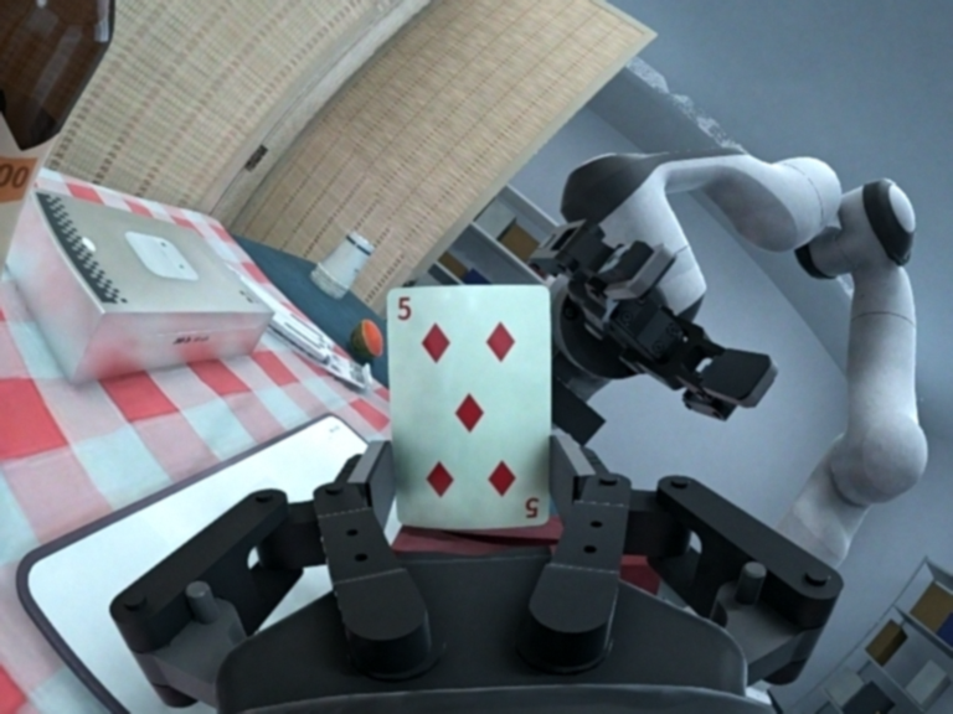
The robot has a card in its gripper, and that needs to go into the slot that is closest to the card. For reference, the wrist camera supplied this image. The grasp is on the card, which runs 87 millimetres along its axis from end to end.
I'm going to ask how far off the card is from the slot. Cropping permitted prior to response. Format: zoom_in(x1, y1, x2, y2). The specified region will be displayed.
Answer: zoom_in(240, 240, 620, 620)
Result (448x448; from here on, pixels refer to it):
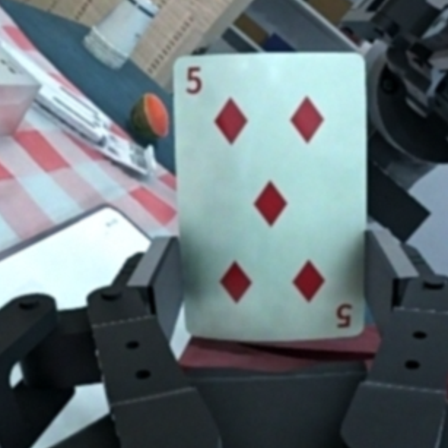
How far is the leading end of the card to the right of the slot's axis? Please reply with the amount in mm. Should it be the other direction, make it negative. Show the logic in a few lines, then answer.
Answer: Leading end at (273, 338), slot at (332, 355)
Gap along the axis ≈ 5.8 mm
Pushed straight in, it lands at (272, 355)
Its miss has a component of 59.8 px to the left
Scale that way ≈ 3.15 px/mm
Offset = 59.8 / 3.15 = 19.0 mm
=> -19.0
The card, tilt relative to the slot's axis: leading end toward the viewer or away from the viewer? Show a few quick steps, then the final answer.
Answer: If it were straight, the card would be seen about 68° from end-on
It's seen about 65° from end-on
Its tail end leans 68 - 65 = 3° toward the viewer, so its leading end points away from the viewer
=> Away
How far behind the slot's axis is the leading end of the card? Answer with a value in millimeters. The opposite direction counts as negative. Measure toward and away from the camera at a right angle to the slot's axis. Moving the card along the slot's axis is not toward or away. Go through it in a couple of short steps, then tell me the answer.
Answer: Leading end at (273, 338), slot at (332, 355)
Gap along the axis ≈ 5.8 mm
Pushed straight in, it lands at (272, 355)
Its miss has a component of 5.6 px toward the viewer
Scale that way ≈ 1.22 px/mm
Offset = 5.6 / 1.22 = 4.6 mm
=> -4.6
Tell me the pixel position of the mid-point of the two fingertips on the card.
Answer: (272, 267)
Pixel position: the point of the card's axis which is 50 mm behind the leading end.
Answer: (270, 180)
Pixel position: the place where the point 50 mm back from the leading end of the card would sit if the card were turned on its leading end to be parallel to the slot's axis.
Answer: (287, 179)
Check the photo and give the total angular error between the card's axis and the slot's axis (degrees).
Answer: 7°
